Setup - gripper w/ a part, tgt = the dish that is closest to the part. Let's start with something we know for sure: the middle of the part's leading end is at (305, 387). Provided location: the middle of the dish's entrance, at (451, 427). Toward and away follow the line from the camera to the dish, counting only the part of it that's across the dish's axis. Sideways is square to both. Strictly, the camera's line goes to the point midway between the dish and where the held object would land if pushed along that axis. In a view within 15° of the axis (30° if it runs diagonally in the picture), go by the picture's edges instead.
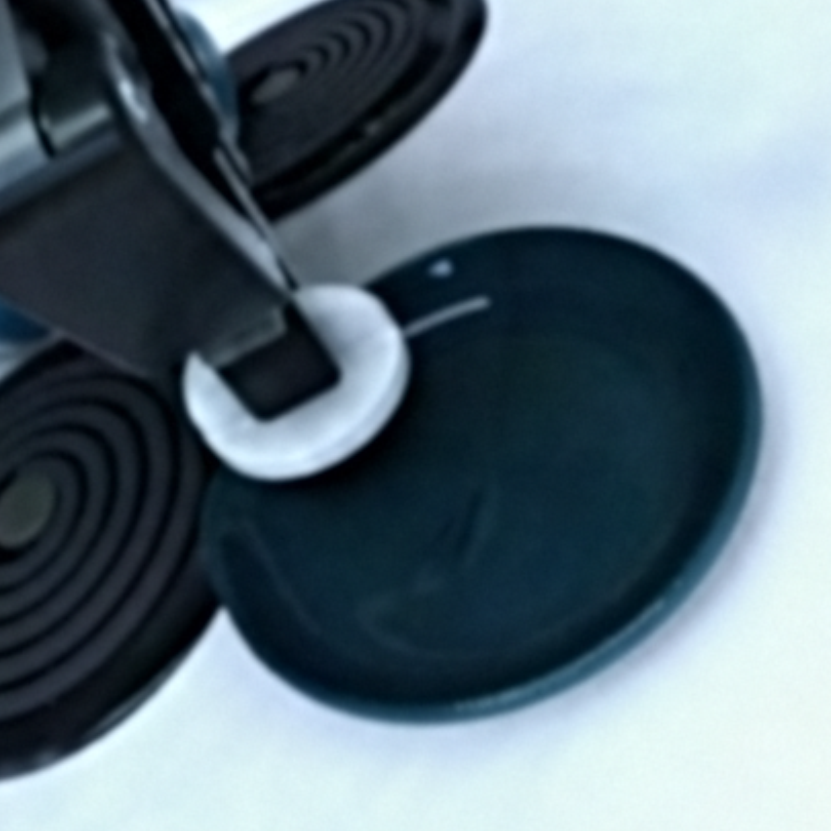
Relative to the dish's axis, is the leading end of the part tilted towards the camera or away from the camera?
away
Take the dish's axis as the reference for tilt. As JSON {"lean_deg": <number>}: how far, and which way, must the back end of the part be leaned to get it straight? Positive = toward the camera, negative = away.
{"lean_deg": -2.4}
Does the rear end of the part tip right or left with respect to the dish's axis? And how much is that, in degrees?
right, 3.4 degrees
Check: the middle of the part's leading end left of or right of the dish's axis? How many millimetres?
left, 20.0 mm
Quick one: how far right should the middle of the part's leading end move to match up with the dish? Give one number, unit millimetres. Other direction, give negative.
20.0
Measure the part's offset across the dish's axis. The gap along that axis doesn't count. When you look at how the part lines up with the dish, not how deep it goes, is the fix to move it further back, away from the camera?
No
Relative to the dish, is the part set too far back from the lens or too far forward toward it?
Too far back from the lens, 28.3 mm.
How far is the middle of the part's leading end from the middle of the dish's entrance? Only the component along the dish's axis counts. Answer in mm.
10.5 mm
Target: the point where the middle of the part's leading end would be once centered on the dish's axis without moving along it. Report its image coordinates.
(431, 399)
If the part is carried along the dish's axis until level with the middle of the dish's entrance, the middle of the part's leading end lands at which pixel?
(327, 413)
